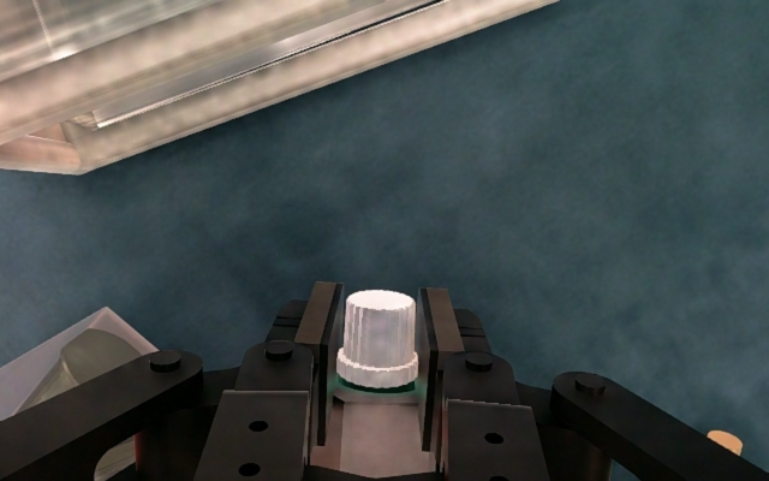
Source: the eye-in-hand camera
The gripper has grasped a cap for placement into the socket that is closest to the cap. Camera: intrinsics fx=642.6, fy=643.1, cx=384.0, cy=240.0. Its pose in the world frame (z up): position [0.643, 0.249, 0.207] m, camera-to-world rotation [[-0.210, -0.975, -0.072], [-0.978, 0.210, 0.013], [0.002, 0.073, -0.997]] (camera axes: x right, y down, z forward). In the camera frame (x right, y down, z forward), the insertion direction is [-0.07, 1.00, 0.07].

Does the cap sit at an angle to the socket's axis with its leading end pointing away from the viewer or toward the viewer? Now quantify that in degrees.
Away, 8°

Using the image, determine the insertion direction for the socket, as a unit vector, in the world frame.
[-0.96, 0.27, 0.00]

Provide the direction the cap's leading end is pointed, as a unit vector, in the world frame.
[-0.96, 0.26, -0.13]

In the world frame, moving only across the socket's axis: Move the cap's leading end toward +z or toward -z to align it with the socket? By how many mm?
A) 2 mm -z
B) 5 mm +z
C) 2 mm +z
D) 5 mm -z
D

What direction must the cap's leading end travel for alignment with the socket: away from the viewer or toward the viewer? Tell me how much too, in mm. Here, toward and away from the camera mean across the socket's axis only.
Away, 5 mm

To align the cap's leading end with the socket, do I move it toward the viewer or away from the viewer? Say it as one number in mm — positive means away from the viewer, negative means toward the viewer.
5
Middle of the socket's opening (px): [379, 379]
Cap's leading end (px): [377, 371]
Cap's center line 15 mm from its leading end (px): [380, 309]
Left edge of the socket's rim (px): [336, 377]
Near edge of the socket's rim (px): [378, 393]
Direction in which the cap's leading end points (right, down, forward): [-0.05, 0.98, 0.20]
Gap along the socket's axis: 4 mm
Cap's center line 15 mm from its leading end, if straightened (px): [381, 307]
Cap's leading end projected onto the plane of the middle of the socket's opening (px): [376, 386]
